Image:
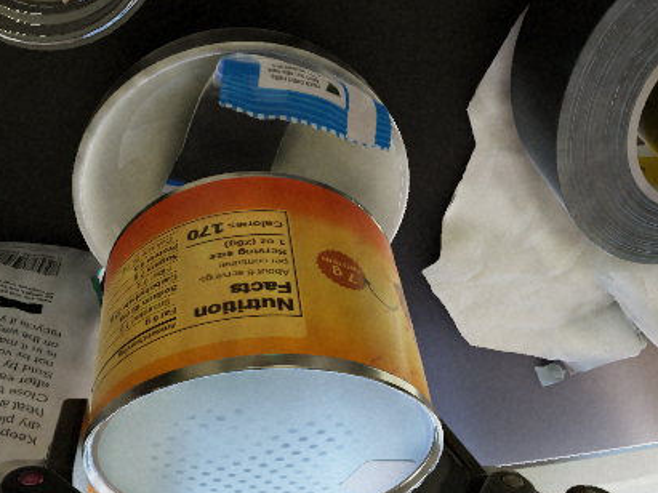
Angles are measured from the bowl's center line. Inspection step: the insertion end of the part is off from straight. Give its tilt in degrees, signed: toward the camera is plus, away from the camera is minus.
5°
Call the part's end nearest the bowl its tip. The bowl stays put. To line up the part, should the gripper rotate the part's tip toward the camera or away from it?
Rotate the tip 5° away from the camera.
